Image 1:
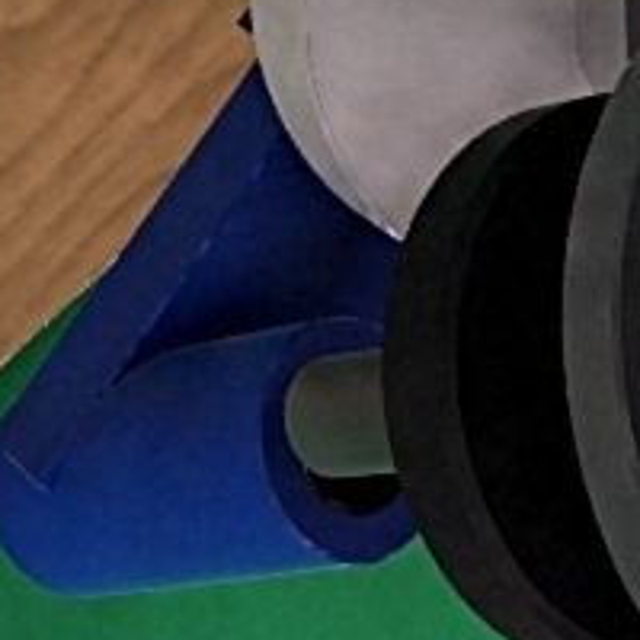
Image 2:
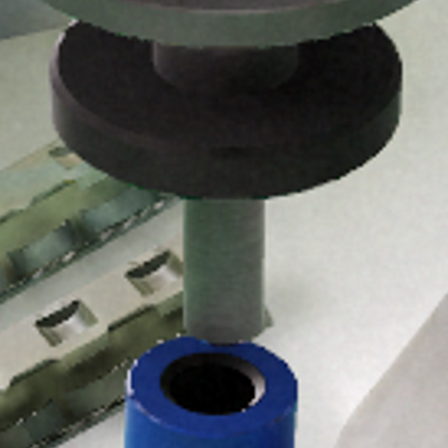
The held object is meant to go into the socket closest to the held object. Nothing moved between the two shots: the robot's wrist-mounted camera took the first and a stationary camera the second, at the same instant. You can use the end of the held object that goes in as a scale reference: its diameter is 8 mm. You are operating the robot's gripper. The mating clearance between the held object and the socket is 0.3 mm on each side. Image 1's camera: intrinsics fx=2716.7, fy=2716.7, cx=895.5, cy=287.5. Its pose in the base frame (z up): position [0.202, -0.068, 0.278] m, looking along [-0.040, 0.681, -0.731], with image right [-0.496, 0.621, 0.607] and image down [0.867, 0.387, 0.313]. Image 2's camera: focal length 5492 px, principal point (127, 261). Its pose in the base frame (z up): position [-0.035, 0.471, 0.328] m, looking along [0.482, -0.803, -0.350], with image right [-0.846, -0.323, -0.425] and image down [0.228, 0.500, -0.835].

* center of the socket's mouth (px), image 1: (354, 438)
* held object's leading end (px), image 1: (325, 417)
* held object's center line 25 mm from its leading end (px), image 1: (593, 385)
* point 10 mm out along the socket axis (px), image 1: (457, 425)
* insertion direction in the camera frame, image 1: [-0.79, 0.12, 0.60]
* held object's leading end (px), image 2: (223, 328)
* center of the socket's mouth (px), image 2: (213, 384)
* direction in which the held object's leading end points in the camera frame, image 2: [0.00, 0.84, 0.54]
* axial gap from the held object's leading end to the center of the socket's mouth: 3 mm
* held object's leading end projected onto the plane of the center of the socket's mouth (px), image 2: (222, 353)
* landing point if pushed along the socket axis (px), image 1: (294, 421)

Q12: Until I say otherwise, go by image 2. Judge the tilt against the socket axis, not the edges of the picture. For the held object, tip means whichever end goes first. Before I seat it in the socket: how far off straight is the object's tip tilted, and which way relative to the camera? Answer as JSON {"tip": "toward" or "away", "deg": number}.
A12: {"tip": "toward", "deg": 2}

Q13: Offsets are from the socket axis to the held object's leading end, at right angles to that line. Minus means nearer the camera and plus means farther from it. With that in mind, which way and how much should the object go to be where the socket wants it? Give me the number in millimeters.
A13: -5 mm

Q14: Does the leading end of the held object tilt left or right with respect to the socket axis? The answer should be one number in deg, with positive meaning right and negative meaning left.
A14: 1

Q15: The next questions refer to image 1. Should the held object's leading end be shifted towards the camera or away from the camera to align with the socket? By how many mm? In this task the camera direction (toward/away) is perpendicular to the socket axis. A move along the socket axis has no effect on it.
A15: away, 5 mm
